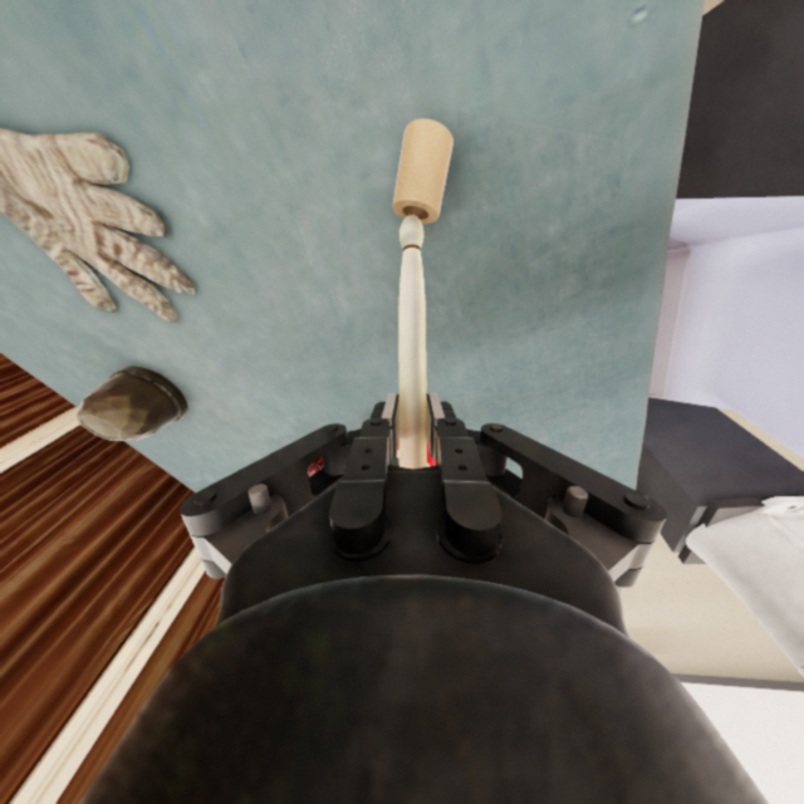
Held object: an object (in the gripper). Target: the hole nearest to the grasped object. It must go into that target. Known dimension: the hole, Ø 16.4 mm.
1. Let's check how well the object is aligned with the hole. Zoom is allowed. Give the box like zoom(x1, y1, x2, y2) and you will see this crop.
zoom(350, 180, 480, 310)
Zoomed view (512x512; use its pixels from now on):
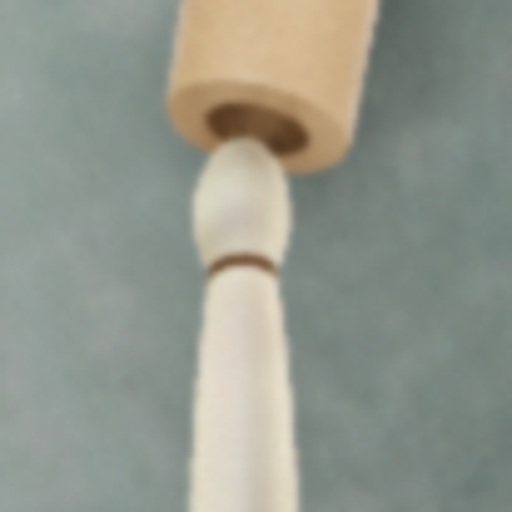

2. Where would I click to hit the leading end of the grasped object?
(241, 147)

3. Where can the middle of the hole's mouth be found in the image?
(257, 130)

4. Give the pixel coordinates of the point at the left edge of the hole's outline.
(205, 118)

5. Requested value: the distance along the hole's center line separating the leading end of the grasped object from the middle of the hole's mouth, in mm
2

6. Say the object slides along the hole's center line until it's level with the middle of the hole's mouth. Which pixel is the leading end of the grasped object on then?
(243, 136)

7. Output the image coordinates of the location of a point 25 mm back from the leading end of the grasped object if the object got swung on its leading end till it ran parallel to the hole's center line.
(211, 318)

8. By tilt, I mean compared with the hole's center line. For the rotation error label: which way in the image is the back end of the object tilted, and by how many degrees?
Right, 9.8°

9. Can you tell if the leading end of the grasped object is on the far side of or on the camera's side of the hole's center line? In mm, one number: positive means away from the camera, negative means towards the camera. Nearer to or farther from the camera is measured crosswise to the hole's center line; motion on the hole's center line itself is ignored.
3

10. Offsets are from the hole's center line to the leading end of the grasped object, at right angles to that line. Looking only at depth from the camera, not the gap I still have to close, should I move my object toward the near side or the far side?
Toward the near side.

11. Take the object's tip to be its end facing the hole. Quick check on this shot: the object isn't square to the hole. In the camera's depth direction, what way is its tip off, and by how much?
Away from the camera, 19.1°

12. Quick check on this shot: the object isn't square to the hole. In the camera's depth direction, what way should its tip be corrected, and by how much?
Toward the camera, 19.1°

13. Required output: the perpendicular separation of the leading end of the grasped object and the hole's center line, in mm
4

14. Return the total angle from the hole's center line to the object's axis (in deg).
21.4
